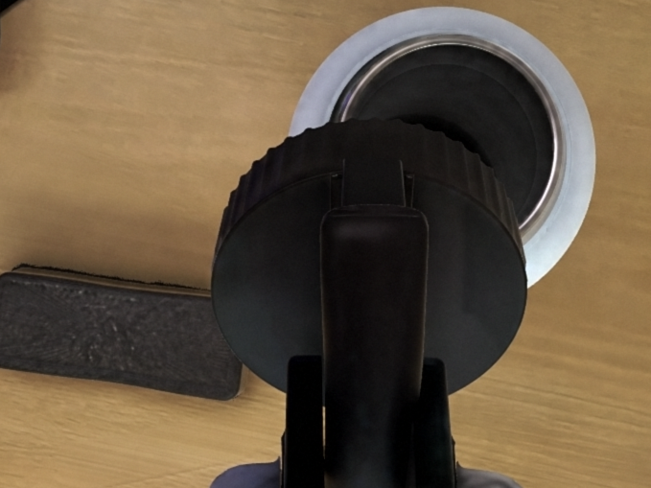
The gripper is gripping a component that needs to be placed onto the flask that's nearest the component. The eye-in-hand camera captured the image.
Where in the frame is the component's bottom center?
[367, 247]

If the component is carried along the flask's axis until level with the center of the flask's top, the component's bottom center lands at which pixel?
[367, 248]

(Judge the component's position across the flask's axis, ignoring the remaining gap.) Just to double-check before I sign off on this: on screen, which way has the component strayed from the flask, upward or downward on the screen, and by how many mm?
Downward, 25.6 mm

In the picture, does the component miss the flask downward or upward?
It misses downward in the picture.

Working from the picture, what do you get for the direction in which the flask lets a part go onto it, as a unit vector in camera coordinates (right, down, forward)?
[0.09, -0.05, 0.99]

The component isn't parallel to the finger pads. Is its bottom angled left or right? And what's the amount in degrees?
1 degree right

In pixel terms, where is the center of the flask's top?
[448, 148]

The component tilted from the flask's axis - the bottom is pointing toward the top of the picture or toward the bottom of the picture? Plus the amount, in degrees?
37 degrees up

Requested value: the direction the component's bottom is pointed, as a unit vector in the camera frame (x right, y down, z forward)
[0.07, -0.64, 0.76]

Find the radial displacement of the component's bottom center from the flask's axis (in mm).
32.8
